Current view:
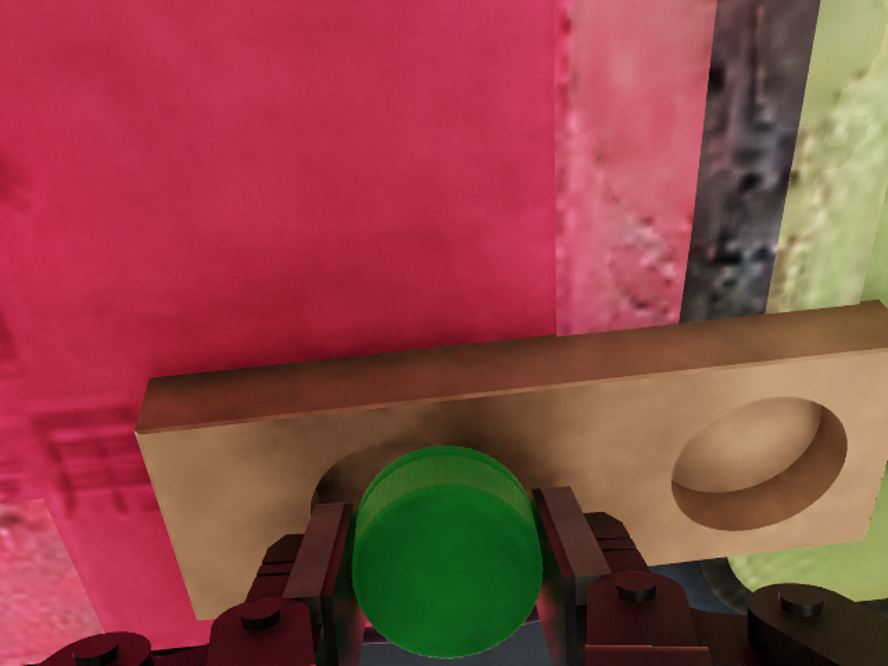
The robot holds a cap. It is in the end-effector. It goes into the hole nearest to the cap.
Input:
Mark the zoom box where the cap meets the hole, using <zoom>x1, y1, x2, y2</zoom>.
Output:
<zoom>250, 266, 650, 666</zoom>
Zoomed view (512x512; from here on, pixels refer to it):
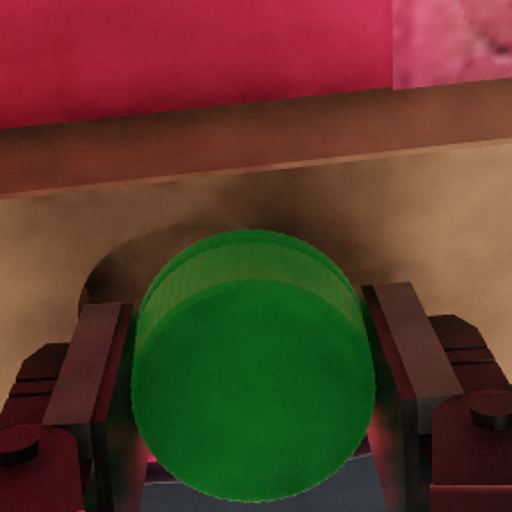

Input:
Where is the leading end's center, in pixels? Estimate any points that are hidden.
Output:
(250, 333)

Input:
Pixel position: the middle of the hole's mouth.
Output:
(195, 310)

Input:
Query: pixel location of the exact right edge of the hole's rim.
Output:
(311, 296)

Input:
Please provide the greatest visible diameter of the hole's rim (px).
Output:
234

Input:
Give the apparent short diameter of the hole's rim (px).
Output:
168

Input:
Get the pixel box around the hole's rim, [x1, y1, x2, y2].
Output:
[78, 221, 311, 390]

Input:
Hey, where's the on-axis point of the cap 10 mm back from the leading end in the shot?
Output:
(252, 369)

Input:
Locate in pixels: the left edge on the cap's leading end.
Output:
(137, 344)

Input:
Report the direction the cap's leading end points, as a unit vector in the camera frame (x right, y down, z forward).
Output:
[-0.02, -0.25, 0.97]

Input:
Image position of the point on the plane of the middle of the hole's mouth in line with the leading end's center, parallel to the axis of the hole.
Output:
(245, 298)

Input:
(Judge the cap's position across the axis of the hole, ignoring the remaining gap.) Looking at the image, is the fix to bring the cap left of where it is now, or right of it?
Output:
The fix is to bring it left.

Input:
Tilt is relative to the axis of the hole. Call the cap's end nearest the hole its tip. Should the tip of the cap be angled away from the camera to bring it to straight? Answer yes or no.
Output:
no

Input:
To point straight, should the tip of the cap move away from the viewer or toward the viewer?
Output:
toward

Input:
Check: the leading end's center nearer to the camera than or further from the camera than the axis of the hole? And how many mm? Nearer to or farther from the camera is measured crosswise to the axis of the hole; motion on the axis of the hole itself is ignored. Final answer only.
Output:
1.3 mm nearer

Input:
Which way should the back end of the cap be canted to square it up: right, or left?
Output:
It should be canted right.

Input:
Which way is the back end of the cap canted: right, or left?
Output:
It's canted left.

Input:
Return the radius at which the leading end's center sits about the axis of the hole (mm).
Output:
7.2
